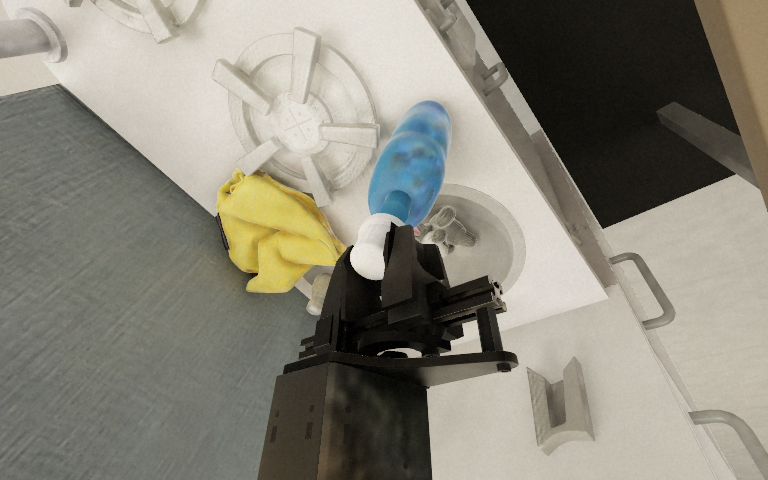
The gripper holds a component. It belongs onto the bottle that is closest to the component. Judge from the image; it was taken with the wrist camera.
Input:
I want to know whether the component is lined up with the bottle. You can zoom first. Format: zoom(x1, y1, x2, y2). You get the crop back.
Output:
zoom(330, 170, 450, 290)
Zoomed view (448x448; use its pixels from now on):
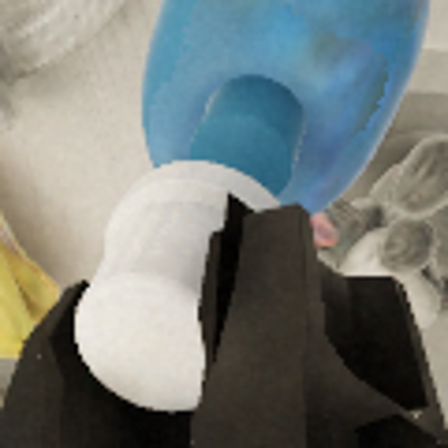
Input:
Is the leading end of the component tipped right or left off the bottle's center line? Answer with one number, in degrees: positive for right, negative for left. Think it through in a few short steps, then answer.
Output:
Leading end at (207, 244)
20 mm back along its center line: (160, 331)
If it were straight, that would be at (171, 339)
The difference has a component of 13.2 px left
At about 8.34 px/mm, that's 13.2 / 8.34 = 1.6 mm
Its back end leans asin(1.6 / 20) = 5° that way, so its leading end points right
Final answer: 5
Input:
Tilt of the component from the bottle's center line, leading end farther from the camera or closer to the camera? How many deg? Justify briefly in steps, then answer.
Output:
If it were straight, the component would be seen about 38° from end-on
It's seen about 36° from end-on
Its back end leans 38 - 36 = 2° closer to the camera, so its leading end points farther from the camera
Final answer: 2° farther
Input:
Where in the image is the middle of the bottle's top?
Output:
(240, 162)
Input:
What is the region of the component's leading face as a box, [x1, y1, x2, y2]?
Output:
[117, 159, 301, 323]
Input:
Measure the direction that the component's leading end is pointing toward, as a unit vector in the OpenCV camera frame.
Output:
[0.29, -0.53, 0.80]
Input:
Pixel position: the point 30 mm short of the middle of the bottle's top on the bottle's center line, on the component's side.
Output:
(193, 285)
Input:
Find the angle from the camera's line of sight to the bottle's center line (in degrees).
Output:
34
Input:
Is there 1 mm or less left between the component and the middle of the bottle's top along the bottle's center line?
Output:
no
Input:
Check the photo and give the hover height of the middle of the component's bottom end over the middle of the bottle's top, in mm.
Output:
20.3
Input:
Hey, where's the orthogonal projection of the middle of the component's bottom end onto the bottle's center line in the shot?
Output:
(210, 241)
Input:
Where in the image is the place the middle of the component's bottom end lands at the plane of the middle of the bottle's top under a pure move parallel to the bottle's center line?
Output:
(237, 165)
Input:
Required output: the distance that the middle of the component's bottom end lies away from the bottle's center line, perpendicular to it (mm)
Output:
0.6
